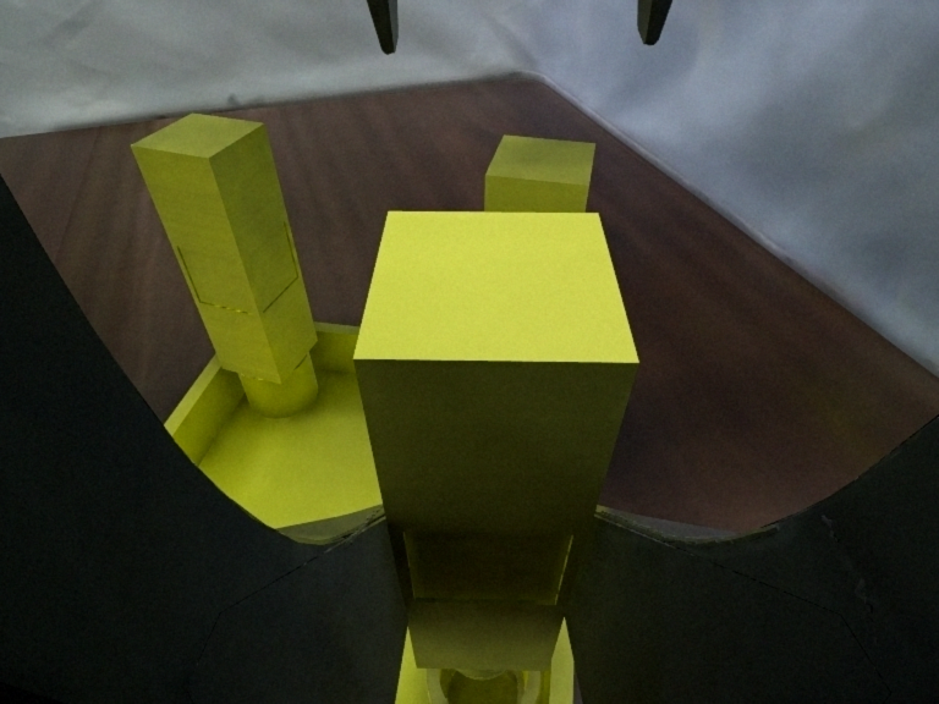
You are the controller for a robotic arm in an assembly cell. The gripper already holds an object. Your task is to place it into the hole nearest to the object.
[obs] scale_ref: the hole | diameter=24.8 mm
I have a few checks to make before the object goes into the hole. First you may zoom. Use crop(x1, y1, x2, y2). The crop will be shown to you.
crop(390, 424, 670, 704)
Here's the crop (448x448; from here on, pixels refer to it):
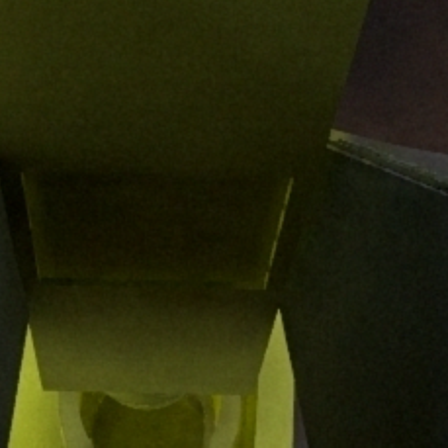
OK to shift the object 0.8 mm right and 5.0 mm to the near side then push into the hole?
Yes. It's already straight, so go ahead.
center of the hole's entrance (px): (149, 394)
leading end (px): (146, 345)
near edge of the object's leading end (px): (143, 412)
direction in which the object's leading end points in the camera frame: [0.00, 0.72, 0.70]
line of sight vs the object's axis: 19°
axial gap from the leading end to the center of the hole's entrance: 8.6 mm
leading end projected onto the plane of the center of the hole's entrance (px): (146, 363)
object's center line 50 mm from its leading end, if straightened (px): (152, 202)
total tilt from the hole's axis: 1°
